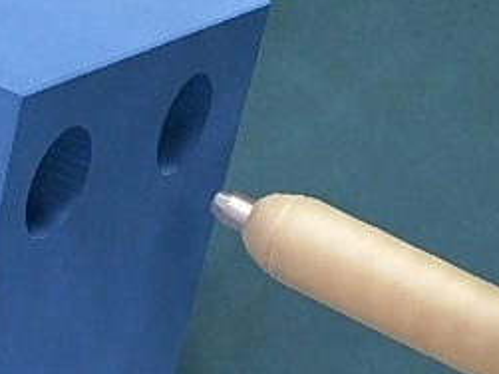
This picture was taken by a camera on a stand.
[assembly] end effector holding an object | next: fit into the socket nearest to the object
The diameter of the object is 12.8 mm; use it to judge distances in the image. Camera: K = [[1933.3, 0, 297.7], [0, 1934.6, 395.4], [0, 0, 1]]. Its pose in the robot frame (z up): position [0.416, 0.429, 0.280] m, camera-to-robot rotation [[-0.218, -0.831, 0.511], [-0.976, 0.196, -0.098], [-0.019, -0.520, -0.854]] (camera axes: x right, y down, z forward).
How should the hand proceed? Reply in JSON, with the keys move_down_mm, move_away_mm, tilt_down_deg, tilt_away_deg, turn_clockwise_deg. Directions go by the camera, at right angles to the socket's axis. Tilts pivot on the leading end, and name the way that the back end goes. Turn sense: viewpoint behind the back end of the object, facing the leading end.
{"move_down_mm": -8.2, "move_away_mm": -5.6, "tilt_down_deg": -3, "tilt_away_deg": -3, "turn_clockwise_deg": 0}
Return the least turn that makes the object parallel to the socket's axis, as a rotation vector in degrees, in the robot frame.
[-3, 3, 1]
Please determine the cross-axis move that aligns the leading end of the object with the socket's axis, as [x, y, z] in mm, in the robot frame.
[2.9, -2.5, 9.2]
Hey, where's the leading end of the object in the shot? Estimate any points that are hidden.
(215, 200)
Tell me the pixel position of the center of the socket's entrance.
(184, 124)
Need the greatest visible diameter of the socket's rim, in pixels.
109 px
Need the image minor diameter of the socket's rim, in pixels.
40 px
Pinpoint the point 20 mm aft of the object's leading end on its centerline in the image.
(337, 260)
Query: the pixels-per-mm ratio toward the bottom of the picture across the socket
7.1
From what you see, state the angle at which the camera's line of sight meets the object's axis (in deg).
73°
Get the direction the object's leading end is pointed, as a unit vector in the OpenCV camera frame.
[-0.87, -0.44, 0.21]
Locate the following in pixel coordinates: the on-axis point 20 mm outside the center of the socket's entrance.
(310, 176)
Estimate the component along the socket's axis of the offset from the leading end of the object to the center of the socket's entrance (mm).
7 mm
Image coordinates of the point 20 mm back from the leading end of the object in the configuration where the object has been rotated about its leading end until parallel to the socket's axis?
(339, 253)
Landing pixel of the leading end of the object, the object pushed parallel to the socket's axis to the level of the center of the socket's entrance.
(175, 183)
